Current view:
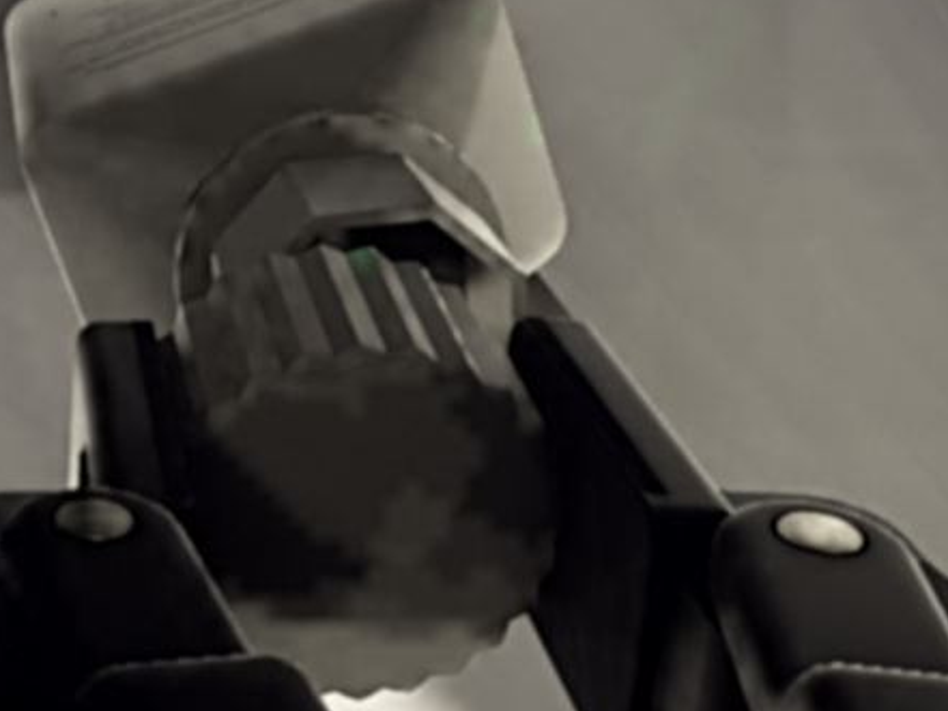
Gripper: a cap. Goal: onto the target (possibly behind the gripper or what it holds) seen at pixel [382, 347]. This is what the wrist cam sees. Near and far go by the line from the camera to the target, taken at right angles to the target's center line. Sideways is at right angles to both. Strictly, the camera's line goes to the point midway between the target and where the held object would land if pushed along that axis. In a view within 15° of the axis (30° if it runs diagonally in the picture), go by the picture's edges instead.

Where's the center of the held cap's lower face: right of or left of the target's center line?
Left
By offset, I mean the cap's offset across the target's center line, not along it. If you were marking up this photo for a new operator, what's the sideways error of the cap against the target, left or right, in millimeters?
Left, 7.6 mm
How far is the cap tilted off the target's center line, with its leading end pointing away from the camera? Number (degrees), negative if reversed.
-4
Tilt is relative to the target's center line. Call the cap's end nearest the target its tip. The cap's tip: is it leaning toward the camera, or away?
toward
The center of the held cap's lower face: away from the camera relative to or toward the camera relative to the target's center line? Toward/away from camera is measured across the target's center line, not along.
Away
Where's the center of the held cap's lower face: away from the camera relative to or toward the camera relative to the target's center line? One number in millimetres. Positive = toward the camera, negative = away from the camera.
-1.1
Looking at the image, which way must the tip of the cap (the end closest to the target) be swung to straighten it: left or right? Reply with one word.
left
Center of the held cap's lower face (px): (319, 419)
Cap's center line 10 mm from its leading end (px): (340, 477)
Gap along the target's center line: 5.4 mm
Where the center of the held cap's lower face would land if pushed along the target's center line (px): (308, 394)
